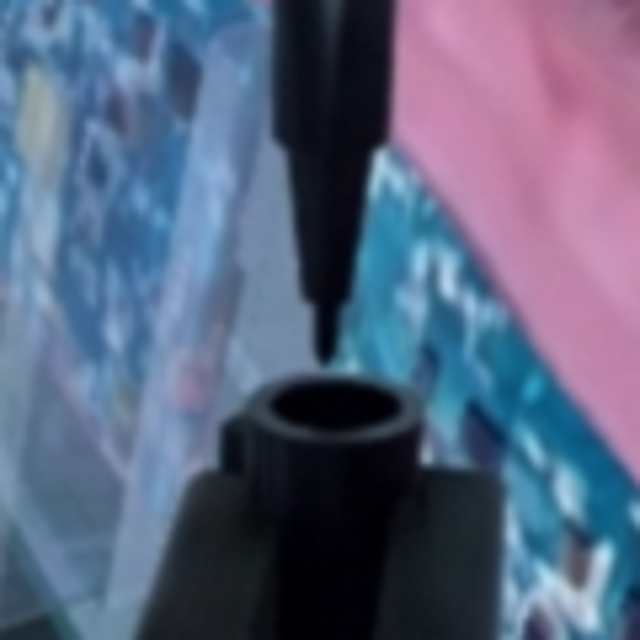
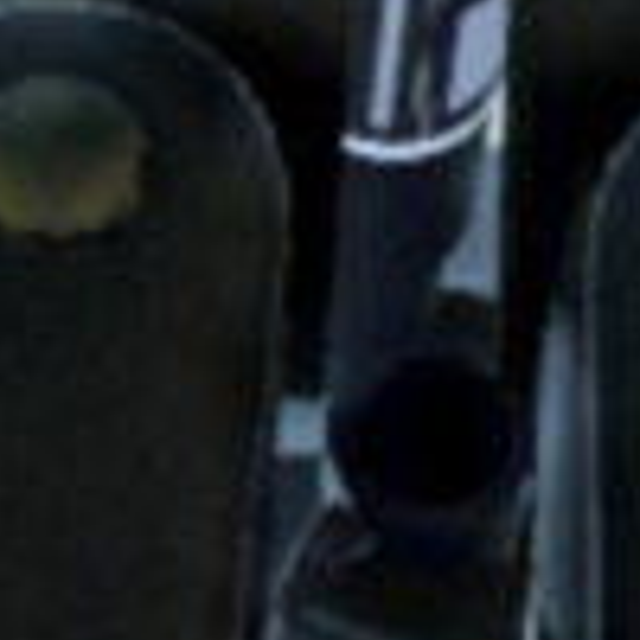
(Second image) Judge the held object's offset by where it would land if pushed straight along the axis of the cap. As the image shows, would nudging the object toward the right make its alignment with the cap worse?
No

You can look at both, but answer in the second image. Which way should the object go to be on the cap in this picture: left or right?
right
